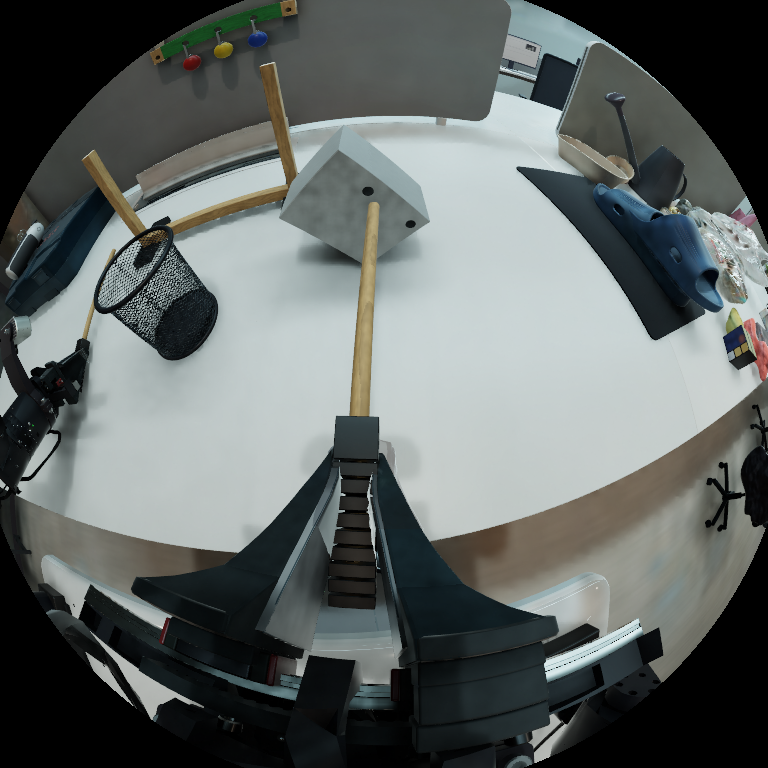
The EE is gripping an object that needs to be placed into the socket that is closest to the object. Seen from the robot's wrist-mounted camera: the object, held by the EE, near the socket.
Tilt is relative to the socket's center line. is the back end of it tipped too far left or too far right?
left

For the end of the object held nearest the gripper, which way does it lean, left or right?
left

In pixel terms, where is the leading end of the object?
[374, 205]

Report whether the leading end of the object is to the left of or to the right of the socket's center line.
right

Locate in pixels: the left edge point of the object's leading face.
[368, 205]

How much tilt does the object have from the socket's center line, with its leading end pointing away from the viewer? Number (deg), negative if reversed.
4.5

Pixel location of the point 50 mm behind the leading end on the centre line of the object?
[370, 246]

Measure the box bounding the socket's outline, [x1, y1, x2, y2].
[362, 186, 373, 195]

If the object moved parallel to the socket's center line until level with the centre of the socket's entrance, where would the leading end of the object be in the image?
[373, 193]

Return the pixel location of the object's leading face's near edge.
[373, 201]

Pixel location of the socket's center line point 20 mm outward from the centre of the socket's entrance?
[368, 205]

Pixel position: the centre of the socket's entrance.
[368, 191]

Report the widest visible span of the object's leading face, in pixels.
11 px

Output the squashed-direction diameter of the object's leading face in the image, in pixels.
9 px
